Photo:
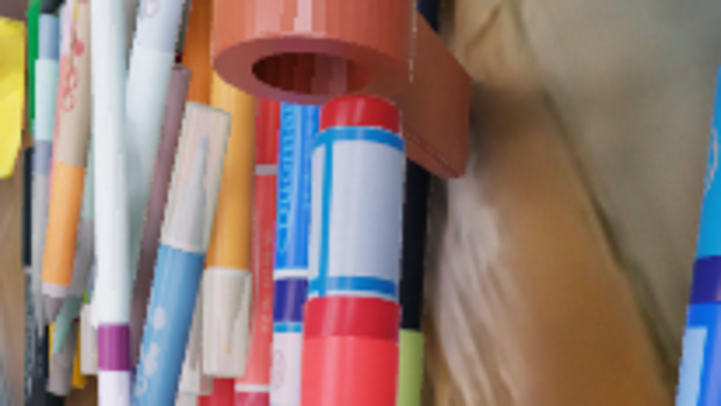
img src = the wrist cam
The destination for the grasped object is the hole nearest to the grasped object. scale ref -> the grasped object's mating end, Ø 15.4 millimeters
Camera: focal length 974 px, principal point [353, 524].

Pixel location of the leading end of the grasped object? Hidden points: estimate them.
[361, 108]
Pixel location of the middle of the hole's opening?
[311, 74]
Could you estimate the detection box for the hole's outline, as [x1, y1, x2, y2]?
[251, 52, 371, 95]
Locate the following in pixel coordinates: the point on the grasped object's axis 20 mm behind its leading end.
[355, 227]
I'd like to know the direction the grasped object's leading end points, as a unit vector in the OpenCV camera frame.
[0.04, -1.00, -0.04]
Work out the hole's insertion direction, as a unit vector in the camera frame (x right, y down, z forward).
[0.05, -0.99, -0.11]
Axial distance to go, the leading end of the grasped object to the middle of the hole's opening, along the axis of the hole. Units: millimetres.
4.3 mm
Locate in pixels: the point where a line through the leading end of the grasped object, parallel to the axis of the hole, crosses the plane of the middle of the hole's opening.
[362, 81]
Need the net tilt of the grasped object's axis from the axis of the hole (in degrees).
4
